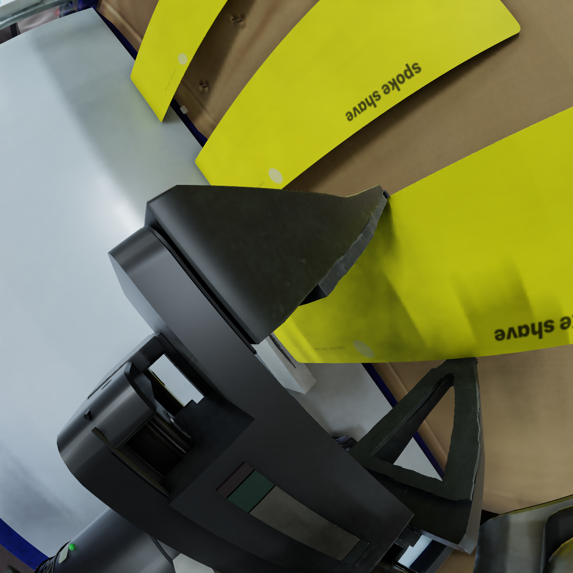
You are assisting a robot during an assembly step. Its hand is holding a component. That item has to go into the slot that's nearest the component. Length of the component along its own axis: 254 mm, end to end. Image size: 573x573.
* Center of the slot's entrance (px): (267, 331)
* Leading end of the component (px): (268, 323)
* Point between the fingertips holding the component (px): (427, 286)
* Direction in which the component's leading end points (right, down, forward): [-0.53, 0.21, 0.82]
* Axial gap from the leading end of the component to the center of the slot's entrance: 12 mm
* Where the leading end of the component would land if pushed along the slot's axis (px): (261, 323)
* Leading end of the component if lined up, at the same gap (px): (275, 331)
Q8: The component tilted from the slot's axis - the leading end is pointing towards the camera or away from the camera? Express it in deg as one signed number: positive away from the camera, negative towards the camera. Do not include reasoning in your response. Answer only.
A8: -3
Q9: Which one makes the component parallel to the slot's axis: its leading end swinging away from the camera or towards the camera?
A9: Away
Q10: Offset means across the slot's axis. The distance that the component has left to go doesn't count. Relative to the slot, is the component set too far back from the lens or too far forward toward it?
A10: Too far forward toward the lens, 5 mm.
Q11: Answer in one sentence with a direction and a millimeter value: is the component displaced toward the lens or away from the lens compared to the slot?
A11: It is displaced 5 mm toward the lens.
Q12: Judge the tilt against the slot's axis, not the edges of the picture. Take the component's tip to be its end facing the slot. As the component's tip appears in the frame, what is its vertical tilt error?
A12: Tip tilted down
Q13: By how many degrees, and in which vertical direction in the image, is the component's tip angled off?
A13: 4° down
